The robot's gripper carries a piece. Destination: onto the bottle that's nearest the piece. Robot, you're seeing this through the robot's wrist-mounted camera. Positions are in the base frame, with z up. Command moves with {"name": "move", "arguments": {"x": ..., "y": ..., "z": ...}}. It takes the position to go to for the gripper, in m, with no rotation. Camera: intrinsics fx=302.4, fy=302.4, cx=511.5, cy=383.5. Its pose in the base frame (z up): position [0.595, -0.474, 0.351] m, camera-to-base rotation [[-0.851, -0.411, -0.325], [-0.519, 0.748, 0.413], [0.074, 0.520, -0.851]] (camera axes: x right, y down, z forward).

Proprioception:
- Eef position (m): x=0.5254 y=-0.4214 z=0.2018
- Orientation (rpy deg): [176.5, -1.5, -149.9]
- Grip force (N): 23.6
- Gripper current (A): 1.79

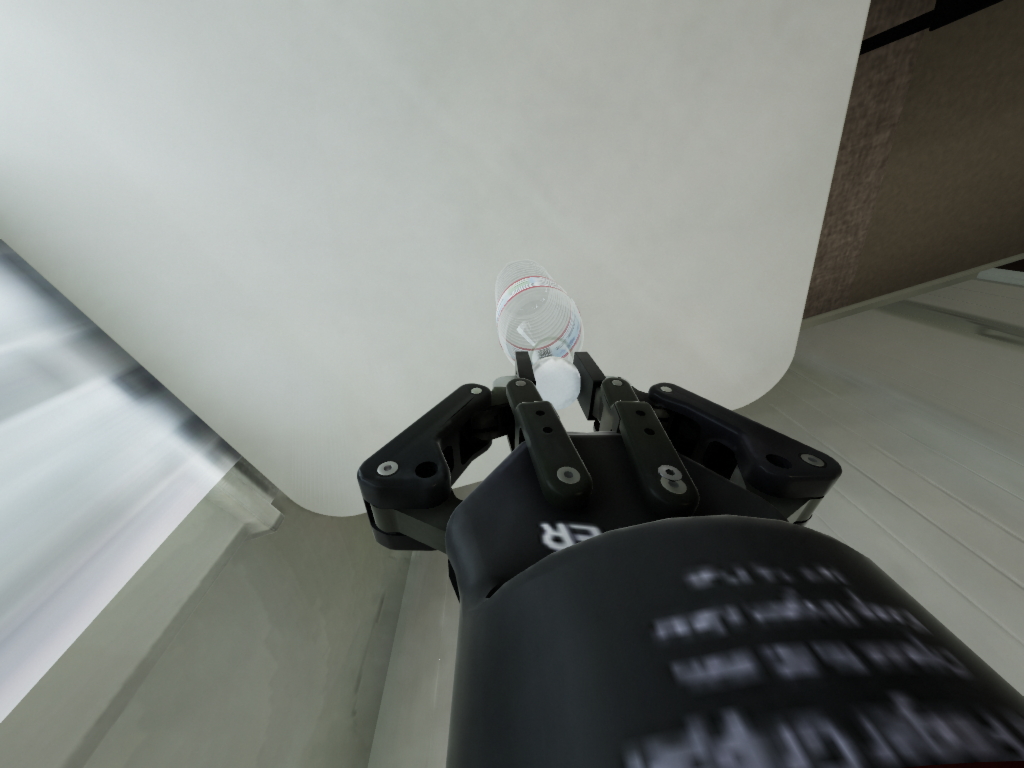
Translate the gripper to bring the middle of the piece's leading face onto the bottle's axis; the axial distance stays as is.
{"name": "move", "arguments": {"x": 0.5221, "y": -0.4252, "z": 0.2018}}
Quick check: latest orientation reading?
[176.5, -1.5, -149.9]
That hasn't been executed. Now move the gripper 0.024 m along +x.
{"name": "move", "arguments": {"x": 0.5494, "y": -0.4214, "z": 0.2018}}
